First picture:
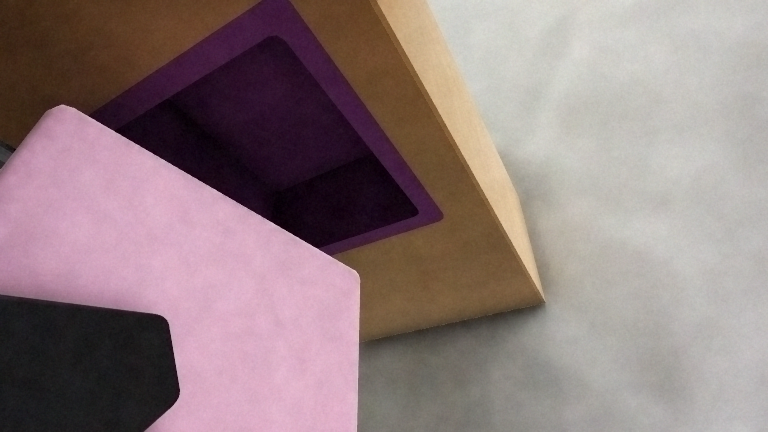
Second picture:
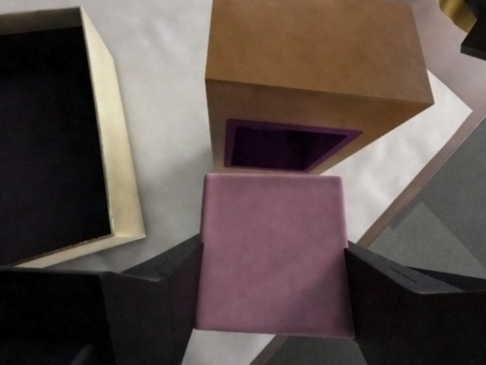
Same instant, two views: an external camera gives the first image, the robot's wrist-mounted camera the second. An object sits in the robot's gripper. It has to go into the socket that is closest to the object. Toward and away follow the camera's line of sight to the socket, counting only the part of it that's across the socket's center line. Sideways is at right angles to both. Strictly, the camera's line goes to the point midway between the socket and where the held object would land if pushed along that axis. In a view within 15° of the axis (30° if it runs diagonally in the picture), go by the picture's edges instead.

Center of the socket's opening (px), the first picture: (266, 185)
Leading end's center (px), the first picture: (162, 261)
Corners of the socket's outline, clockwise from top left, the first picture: (81, 150), (277, 30), (421, 214), (260, 267)
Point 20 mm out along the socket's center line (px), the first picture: (251, 246)
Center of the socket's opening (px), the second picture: (278, 153)
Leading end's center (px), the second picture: (267, 187)
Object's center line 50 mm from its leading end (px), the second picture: (266, 280)
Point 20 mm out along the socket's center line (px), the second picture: (278, 181)
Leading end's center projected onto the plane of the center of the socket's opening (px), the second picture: (267, 143)
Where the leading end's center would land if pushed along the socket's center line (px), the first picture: (199, 167)

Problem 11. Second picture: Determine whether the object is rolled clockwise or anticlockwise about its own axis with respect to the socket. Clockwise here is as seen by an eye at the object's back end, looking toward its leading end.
Anticlockwise

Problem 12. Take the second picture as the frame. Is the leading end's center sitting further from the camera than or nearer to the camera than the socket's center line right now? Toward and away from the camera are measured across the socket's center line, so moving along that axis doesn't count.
Nearer

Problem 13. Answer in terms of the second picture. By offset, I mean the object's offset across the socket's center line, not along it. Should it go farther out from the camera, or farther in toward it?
Farther out from the camera, 15.7 mm.

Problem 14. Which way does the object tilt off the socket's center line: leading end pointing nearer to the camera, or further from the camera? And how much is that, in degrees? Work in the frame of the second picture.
Nearer, 2°

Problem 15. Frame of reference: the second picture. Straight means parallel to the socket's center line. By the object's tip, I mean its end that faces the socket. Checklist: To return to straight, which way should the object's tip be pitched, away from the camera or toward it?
The tip should be pitched 2° away from the camera.

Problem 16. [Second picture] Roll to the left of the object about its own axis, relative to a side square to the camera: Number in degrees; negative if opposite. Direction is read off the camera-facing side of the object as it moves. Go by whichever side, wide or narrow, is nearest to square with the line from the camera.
-4

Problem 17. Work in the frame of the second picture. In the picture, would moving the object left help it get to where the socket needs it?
No

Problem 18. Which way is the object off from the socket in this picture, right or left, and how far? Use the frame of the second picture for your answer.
Left, 6.9 mm

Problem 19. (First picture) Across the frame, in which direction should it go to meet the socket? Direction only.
right
